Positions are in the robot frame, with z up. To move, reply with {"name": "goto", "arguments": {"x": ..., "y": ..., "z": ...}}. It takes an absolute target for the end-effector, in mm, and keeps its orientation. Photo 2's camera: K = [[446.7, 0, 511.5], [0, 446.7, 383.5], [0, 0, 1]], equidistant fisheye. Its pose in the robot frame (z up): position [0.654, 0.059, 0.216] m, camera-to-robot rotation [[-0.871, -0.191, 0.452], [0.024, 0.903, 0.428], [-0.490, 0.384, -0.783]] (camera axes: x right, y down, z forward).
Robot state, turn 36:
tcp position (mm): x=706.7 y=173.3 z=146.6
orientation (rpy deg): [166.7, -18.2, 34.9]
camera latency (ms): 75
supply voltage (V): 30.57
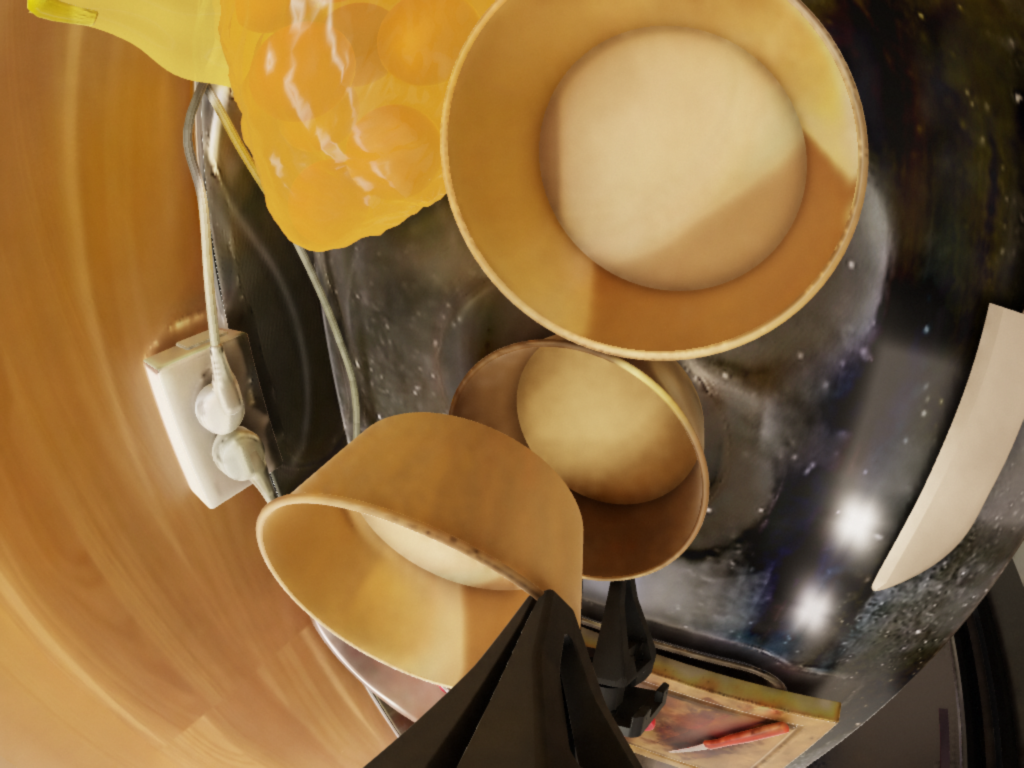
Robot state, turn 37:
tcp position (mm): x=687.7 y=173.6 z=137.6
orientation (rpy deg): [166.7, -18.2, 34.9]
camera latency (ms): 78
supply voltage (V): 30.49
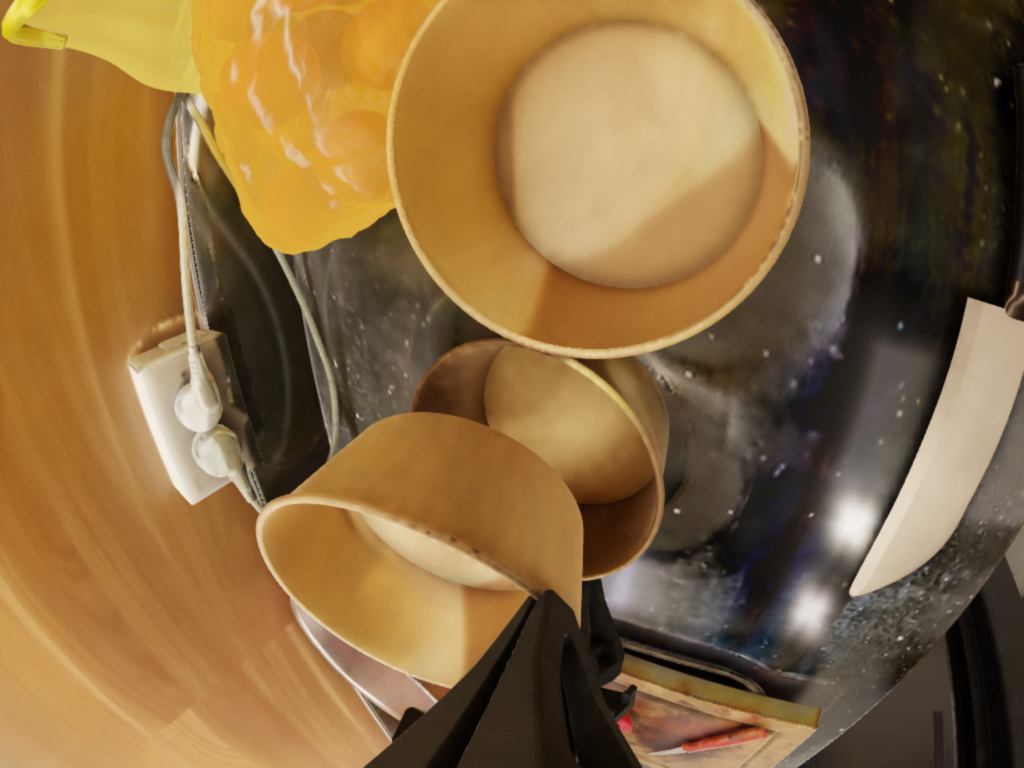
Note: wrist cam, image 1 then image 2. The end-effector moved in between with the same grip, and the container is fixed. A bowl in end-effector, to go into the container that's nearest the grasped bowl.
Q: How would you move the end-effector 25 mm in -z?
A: {"name": "goto", "arguments": {"x": 687.7, "y": 173.6, "z": 112.6}}

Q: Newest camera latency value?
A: 78 ms

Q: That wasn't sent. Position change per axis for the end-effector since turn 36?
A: x=-19.0 y=0.3 z=-9.0
